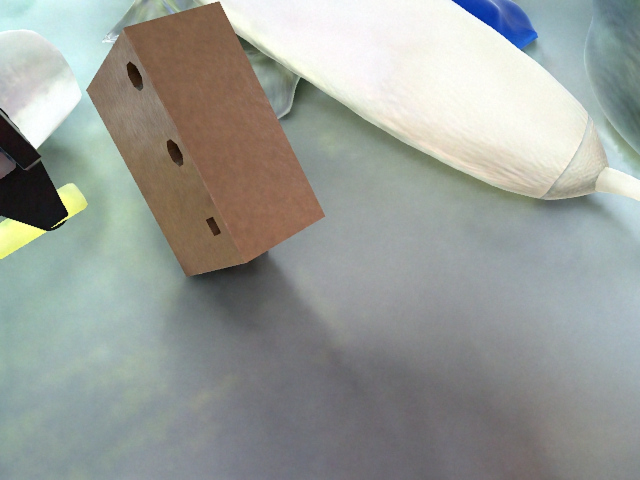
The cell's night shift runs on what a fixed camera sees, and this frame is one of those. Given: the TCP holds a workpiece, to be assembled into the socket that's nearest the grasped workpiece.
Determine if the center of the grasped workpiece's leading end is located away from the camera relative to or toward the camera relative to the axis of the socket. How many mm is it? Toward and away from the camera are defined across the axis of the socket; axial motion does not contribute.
0.1 mm toward
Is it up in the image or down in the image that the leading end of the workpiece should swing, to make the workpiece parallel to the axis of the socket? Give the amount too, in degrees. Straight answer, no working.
8° down
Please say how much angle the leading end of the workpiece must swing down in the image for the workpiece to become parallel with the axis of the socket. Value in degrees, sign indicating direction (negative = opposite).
8
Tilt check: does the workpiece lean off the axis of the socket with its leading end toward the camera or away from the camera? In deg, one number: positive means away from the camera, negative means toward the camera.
-9
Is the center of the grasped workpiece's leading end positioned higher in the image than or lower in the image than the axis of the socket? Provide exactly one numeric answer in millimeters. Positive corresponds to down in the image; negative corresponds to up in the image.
0.0
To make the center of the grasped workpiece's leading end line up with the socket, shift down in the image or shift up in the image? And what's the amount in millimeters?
0.0 mm
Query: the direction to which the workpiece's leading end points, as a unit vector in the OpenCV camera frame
[0.74, -0.56, 0.38]
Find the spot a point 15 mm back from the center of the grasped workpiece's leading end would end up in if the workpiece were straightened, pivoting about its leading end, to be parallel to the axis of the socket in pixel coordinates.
(31, 214)
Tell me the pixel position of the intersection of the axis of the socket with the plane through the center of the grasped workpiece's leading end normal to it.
(81, 192)
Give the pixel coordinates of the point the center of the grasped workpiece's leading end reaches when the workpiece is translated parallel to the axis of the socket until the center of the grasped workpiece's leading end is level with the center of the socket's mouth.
(175, 152)
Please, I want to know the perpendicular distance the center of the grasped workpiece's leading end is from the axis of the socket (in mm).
0.1
